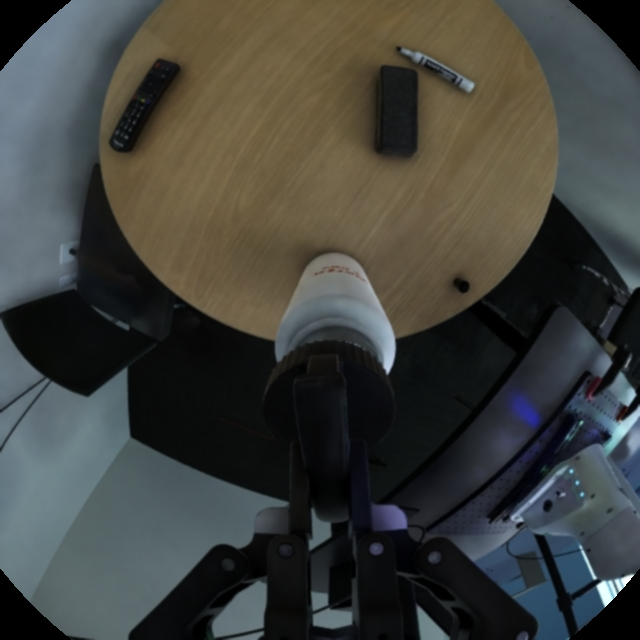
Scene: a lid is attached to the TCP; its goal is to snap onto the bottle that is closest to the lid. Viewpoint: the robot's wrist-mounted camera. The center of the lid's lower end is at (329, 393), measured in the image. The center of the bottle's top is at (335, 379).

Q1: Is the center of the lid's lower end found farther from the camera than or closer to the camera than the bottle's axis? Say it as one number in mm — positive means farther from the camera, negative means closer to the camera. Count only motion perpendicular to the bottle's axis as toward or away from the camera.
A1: -4

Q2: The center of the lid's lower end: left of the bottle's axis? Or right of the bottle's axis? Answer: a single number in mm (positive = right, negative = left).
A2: -4

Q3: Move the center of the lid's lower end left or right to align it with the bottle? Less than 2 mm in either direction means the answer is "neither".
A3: Right
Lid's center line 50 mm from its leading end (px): (329, 462)
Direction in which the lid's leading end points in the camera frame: [0.03, -0.36, 0.93]
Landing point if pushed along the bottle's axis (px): (329, 374)
